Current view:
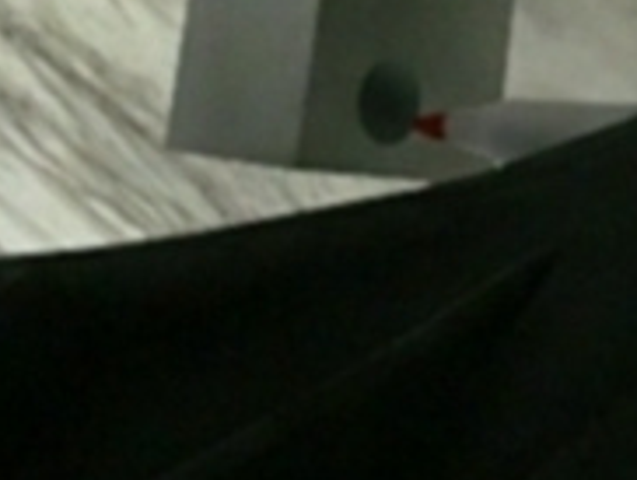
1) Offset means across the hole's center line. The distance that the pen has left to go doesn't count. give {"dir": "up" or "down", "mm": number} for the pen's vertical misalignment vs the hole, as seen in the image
{"dir": "down", "mm": 2.6}
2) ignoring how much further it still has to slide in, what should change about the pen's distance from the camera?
make it farther
